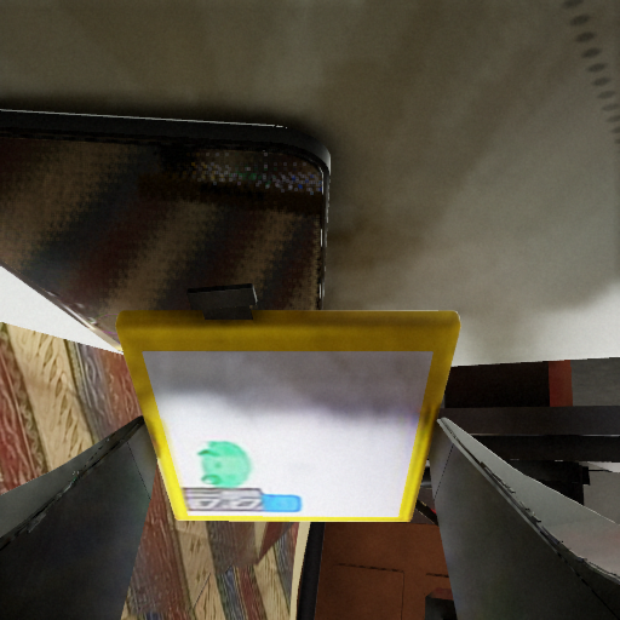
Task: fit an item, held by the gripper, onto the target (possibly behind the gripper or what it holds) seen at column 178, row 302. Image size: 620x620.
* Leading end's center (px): (290, 426)
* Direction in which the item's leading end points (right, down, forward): [0.01, -0.72, 0.70]
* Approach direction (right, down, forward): [0.07, -0.96, 0.28]
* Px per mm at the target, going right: 4.1
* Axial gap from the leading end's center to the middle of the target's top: 28.4 mm
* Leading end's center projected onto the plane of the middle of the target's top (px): (299, 310)
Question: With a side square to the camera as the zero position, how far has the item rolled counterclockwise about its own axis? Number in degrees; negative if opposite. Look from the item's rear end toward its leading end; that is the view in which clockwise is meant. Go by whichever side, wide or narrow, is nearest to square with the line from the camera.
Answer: 2
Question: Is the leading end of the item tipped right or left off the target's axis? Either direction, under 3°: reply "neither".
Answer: neither
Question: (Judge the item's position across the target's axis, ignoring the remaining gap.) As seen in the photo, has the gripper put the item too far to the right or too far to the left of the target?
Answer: It has put it too far to the right.
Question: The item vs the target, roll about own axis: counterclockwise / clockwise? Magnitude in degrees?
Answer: Counterclockwise, 1°
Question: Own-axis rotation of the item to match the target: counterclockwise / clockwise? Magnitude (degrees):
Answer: Clockwise, 1°
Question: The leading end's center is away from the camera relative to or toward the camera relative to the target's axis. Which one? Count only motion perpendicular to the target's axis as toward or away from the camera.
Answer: Toward
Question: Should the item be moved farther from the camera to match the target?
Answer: Yes
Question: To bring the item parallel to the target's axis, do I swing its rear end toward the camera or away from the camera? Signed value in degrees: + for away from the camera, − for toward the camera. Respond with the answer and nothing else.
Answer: 28
